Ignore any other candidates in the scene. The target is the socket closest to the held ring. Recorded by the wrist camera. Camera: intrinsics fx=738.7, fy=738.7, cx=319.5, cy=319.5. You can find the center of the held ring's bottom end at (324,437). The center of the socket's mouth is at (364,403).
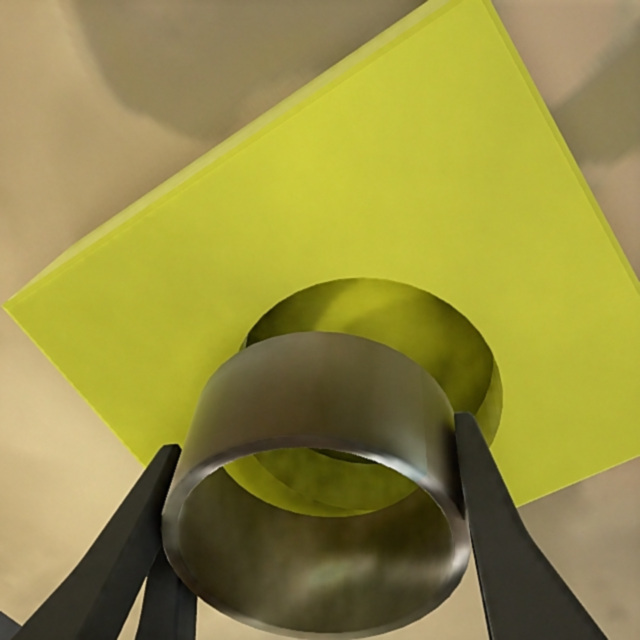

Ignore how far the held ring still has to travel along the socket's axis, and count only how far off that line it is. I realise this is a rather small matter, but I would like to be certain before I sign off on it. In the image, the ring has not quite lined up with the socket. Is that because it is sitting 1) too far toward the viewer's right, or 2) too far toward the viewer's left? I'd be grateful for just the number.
2
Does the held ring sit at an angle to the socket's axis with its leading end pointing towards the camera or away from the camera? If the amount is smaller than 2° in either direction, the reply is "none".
towards
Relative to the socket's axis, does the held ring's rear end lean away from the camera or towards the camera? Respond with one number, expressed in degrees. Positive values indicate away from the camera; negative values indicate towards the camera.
8.1
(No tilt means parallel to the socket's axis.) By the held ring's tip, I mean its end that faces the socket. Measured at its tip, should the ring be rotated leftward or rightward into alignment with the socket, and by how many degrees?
Rightward, 2.3°
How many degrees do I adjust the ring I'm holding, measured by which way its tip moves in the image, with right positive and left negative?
2.3°
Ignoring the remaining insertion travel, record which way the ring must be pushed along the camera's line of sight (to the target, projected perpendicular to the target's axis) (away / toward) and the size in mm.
Toward, 6 mm
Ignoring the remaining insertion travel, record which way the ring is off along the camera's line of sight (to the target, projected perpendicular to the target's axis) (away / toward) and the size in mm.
Away, 6 mm
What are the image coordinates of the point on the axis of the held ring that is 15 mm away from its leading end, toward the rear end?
(319,490)
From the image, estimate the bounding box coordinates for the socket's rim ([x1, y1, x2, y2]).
[230, 278, 502, 510]
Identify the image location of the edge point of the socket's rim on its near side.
(381,278)
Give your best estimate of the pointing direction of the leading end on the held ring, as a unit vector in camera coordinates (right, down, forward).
[0.07, -0.56, 0.83]
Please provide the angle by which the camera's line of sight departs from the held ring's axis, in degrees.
43.2
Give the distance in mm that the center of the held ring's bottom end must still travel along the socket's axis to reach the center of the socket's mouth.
6 mm
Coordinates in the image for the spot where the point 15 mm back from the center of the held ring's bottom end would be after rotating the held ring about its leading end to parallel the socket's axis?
(317,481)
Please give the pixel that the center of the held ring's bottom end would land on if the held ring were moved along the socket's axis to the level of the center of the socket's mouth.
(326,422)
